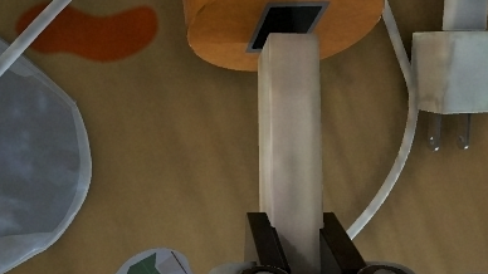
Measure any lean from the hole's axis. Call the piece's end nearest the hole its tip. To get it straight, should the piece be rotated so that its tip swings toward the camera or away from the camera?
Away from the camera
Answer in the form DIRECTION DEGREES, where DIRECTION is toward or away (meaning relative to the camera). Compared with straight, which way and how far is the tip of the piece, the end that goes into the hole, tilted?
toward 7
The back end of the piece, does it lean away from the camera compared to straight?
Yes
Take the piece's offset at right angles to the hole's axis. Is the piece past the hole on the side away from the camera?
No
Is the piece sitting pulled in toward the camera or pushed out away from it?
Pulled in toward the camera, 3.5 mm.
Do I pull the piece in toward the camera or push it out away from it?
Push it out away from the camera, 3.5 mm.
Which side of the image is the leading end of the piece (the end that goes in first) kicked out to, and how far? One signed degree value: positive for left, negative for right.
-8°
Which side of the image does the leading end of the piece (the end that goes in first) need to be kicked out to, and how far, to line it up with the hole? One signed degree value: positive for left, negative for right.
8°
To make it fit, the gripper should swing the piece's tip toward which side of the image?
Left
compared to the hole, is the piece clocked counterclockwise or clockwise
counterclockwise
